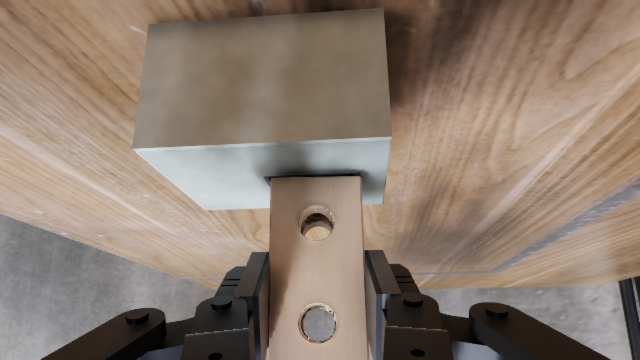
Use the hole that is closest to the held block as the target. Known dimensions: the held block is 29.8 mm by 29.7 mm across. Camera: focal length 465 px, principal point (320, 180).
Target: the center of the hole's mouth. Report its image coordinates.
(316, 189)
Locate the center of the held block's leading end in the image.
(317, 189)
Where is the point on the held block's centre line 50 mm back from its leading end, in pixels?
(318, 337)
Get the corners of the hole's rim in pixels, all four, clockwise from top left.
(267, 177), (356, 173), (357, 199), (282, 202)
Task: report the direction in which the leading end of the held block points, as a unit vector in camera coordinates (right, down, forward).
[-0.01, -0.95, 0.32]
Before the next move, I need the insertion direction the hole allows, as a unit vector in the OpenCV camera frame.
[-0.01, -0.94, 0.33]
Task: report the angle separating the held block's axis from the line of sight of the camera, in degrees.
73°
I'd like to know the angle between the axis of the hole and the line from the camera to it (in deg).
72°
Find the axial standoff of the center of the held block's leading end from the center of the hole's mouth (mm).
2 mm
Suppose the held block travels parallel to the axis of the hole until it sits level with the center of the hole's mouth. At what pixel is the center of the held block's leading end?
(316, 183)
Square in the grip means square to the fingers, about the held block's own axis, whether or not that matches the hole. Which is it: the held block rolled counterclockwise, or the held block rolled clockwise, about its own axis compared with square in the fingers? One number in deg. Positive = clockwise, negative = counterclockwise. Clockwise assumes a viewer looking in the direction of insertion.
-1
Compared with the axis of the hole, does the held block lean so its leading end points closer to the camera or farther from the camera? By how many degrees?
closer, 1°
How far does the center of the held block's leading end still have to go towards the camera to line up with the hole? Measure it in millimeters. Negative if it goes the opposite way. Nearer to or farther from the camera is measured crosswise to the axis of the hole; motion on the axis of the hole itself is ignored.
-6
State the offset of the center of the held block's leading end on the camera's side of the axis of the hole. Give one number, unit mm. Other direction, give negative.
6
